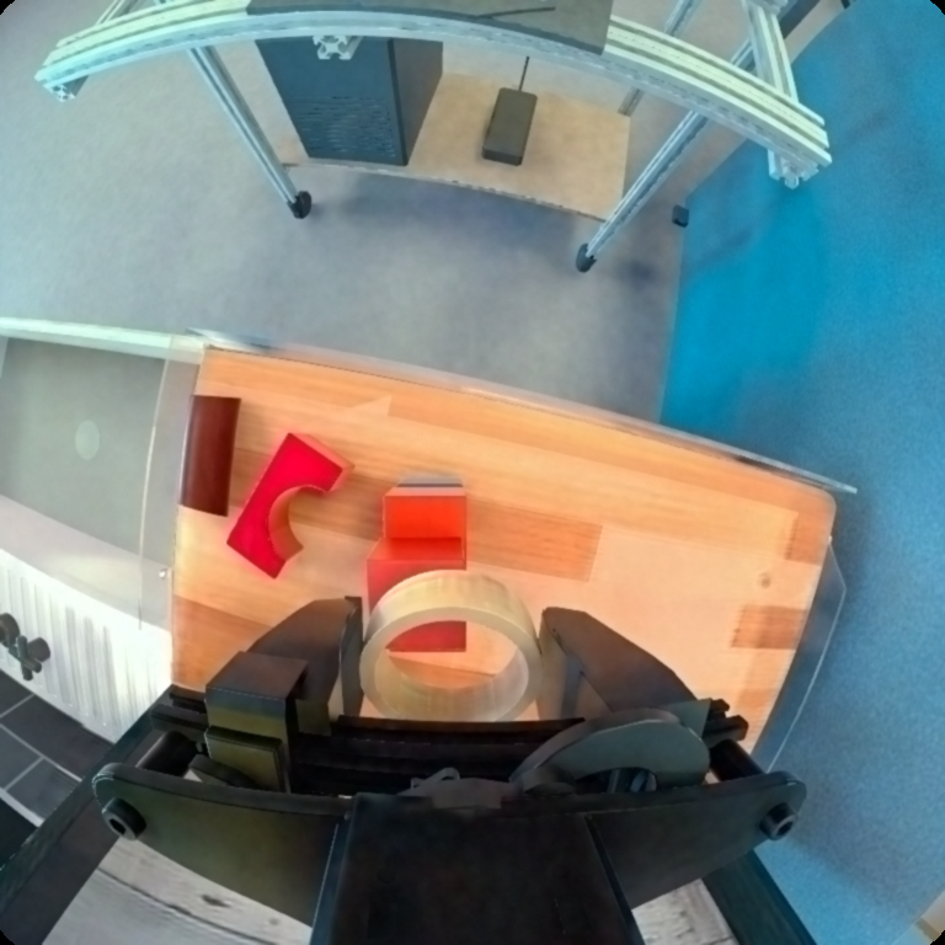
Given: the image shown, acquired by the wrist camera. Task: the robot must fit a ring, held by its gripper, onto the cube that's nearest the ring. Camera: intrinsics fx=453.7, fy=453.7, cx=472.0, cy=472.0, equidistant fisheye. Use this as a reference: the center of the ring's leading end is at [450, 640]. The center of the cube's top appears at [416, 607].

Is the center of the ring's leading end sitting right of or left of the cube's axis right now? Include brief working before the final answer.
Leading end at [450, 640], cube at [416, 607]
Gap along the axis ≈ 24.8 mm
Pushed straight on, it lands at [449, 605]
Its miss has a component of 33.3 px right
Scale that way ≈ 3.37 px/mm
Offset = 33.3 / 3.37 = 9.9 mm
So: right

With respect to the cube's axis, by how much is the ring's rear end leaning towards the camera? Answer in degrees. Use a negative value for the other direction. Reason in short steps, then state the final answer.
If it were straight, the ring would be seen about 25° from end-on
It's seen about 38° from end-on
Its rear end leans 38 - 25 = 13° away from the camera, so its leading end points towards the camera
So: -13

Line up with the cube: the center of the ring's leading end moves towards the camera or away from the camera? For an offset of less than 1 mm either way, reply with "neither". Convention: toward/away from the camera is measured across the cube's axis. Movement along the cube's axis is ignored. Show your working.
Leading end at [450, 640], cube at [416, 607]
Gap along the axis ≈ 24.8 mm
Pushed straight on, it lands at [449, 605]
Its miss has a component of 3.9 px towards the camera
Scale that way ≈ 3.11 px/mm
Offset = 3.9 / 3.11 = 1.3 mm
So: away
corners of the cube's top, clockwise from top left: [364, 559], [465, 559], [466, 650], [371, 650]
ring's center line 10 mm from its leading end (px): [451, 666]
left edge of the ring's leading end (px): [367, 633]
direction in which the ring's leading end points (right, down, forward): [-0.05, -0.30, 0.95]
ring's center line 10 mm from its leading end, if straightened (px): [451, 658]
